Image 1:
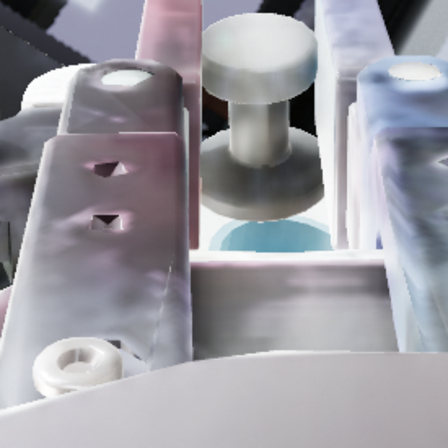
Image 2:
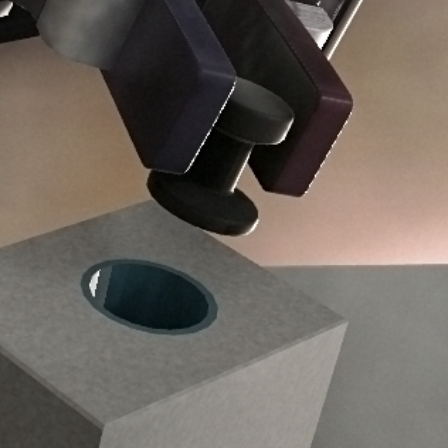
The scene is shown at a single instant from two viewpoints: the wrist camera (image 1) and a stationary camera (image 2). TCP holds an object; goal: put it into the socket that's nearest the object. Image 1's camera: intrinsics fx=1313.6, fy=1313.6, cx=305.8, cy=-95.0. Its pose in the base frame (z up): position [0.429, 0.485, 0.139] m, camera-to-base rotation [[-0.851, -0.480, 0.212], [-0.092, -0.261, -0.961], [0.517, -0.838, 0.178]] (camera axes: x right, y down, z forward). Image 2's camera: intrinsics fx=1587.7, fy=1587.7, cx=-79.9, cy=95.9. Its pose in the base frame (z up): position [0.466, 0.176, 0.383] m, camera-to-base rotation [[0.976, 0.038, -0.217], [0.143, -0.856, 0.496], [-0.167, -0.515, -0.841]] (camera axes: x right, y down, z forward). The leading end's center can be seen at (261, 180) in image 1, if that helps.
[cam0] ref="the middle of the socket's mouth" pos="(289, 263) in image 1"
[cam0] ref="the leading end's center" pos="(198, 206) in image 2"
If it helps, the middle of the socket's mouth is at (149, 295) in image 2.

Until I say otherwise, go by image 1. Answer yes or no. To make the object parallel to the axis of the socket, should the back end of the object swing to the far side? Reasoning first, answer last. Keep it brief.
If it were straight, the object would be seen about 56° from end-on
It's seen about 55° from end-on
Its back end leans 56 - 55 = 1° to the near side, so its leading end points to the far side
Answer: yes

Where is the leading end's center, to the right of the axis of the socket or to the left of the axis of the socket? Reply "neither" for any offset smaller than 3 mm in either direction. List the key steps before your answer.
Leading end at (261, 180), socket at (289, 263)
Gap along the axis ≈ 15.7 mm
Pushed straight in, it lands at (241, 272)
Its miss has a component of 45.0 px left
Scale that way ≈ 6.99 px/mm
Offset = 45.0 / 6.99 = 6.4 mm
Answer: left

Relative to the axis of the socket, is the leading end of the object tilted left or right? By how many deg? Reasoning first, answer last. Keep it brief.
Leading end at (261, 180)
20 mm back along its center line: (257, 53)
If it were straight, that would be at (287, 54)
The difference has a component of 30.3 px left
At about 7.62 px/mm, that's 30.3 / 7.62 = 4.0 mm
Its back end leans asin(4.0 / 20) = 12° that way, so its leading end points right
Answer: right, 12 degrees

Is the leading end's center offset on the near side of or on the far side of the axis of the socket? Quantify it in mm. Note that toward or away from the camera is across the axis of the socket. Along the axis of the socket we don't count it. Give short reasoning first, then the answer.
Image 1: leading end at (261, 180), socket at (289, 263)
Image 2: leading end at (198, 206), socket at (149, 295)
Let g be the gap along the axis, d the offset away from image 1's camera, and s the offset to the right in image 1
s ≈ -6.4 mm
In image 1 it looks 9.7 mm out along the axis: 0.8 g + 0.6 d + 0.01 s = 9.7
In image 2 it looks 16.8 mm out along the axis: 0.87 g - 0.48 d - 0.16 s = 16.8
Solving: g = 15.6 mm, d = -4.6 mm
Answer: near side, 4.6 mm
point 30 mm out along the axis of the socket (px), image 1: (330, 86)
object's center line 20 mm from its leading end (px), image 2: (246, 105)
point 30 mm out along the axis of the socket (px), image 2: (185, 141)
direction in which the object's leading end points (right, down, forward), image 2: [-0.33, 0.87, 0.36]
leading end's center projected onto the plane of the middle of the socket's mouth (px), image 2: (179, 284)

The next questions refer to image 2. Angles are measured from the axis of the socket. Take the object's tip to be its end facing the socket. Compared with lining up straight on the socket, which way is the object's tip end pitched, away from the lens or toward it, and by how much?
Toward the lens, 6°

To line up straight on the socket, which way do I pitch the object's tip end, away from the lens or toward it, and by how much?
Away from the lens, 6°

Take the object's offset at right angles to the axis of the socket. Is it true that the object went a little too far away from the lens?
Yes

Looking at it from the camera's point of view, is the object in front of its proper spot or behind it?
behind
